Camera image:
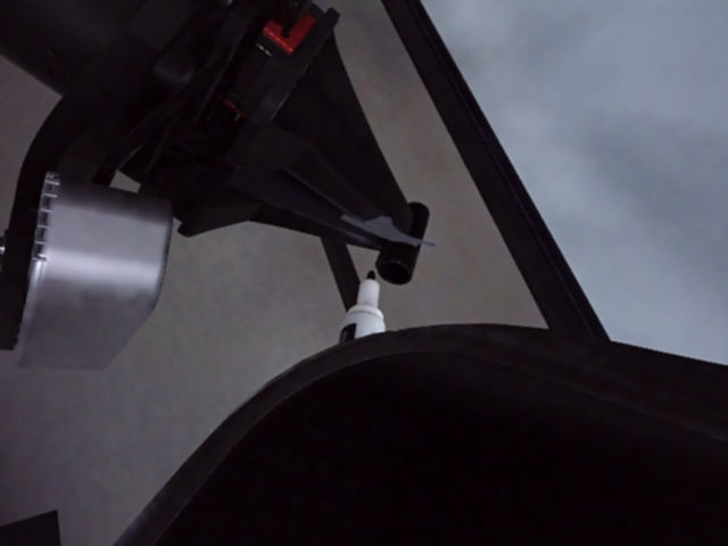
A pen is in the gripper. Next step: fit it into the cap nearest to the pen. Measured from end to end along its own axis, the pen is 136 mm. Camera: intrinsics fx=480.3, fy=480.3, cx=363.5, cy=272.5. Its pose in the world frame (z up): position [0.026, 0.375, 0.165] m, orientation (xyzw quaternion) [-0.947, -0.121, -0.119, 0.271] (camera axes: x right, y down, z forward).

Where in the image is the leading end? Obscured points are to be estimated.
(371, 271)

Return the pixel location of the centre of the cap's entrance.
(394, 273)

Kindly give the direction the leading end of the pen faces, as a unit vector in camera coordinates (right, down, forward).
[0.12, -0.70, 0.71]

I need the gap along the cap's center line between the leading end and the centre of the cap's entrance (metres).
0.0027

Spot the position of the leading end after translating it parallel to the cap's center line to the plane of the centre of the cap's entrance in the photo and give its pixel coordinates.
(374, 266)

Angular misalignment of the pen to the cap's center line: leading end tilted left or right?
Left

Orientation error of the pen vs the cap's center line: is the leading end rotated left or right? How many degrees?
10° left

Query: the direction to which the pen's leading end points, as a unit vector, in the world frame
[0.02, 0.98, -0.21]

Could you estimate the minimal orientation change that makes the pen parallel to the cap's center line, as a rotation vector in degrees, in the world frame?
[9, -2, -9]

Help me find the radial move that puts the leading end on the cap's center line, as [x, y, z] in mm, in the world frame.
[8.1, -1.3, 1.5]

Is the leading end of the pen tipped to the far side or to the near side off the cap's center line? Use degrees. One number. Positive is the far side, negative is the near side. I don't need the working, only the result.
8
